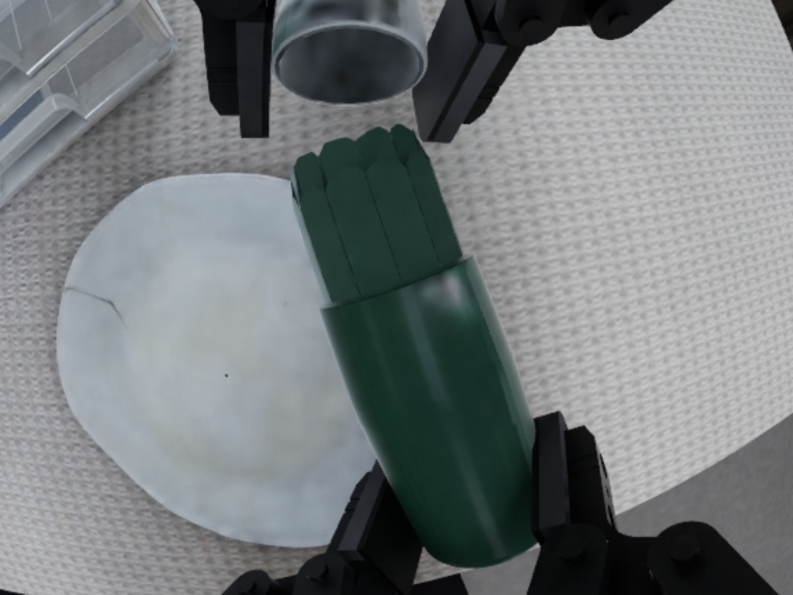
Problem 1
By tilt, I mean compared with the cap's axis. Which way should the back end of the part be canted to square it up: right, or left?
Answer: It should be canted left.
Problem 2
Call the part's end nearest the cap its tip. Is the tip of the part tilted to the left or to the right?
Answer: The tip is tilted to the left.
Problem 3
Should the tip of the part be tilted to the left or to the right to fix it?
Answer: The tip should be tilted to the right.
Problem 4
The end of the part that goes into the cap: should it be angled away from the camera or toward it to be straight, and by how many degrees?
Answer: Away from the camera, 10°
